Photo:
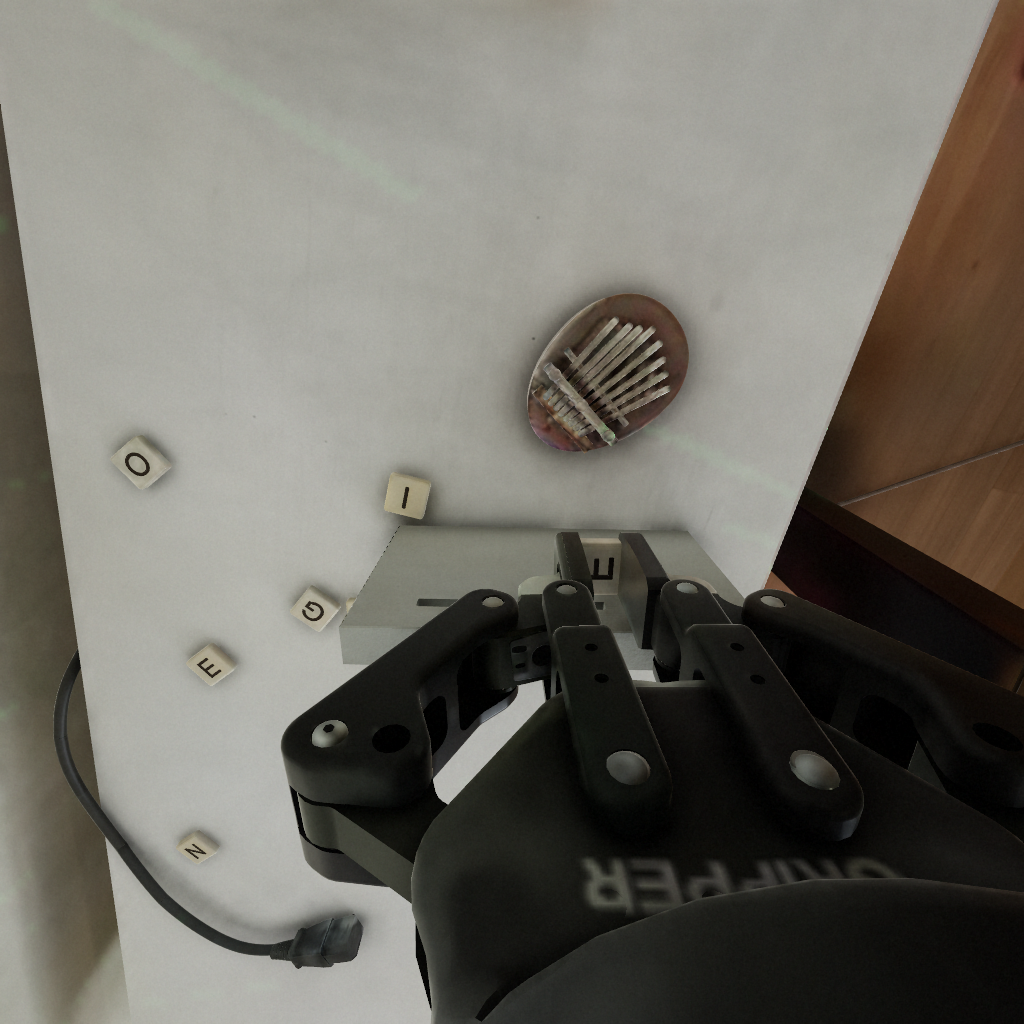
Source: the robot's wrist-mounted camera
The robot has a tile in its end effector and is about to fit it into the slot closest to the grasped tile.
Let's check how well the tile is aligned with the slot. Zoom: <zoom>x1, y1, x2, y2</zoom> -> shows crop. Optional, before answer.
<zoom>480, 520, 650, 690</zoom>
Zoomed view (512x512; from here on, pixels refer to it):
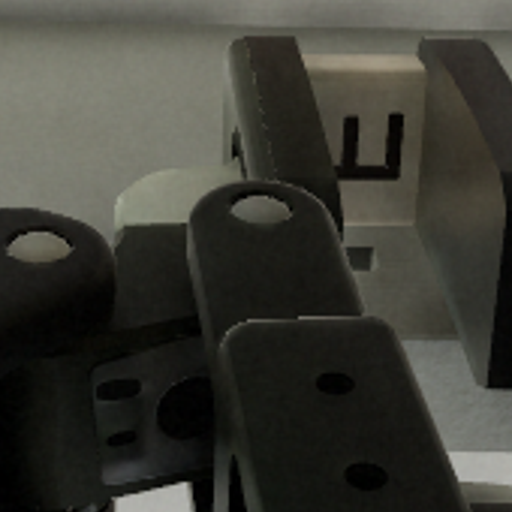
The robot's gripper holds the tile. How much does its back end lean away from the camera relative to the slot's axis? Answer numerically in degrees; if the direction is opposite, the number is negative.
1
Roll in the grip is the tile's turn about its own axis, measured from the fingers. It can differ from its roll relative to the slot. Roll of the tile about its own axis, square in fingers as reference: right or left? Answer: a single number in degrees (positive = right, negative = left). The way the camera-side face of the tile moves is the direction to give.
-1
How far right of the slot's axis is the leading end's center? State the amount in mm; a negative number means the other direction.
5
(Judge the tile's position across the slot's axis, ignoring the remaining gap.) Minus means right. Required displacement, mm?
5 mm
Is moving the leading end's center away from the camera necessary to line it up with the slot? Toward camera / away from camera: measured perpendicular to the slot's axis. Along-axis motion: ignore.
yes
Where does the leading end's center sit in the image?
(342, 218)
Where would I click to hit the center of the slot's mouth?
(293, 257)
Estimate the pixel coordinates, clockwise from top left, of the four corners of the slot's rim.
(208, 244), (373, 247), (380, 270), (211, 267)
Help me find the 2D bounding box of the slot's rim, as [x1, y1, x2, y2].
[208, 244, 380, 270]
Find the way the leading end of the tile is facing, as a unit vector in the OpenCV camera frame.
[0.00, 0.95, 0.33]
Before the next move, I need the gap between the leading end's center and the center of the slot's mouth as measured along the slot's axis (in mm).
8 mm
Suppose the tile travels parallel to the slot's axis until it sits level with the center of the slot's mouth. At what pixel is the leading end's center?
(337, 279)
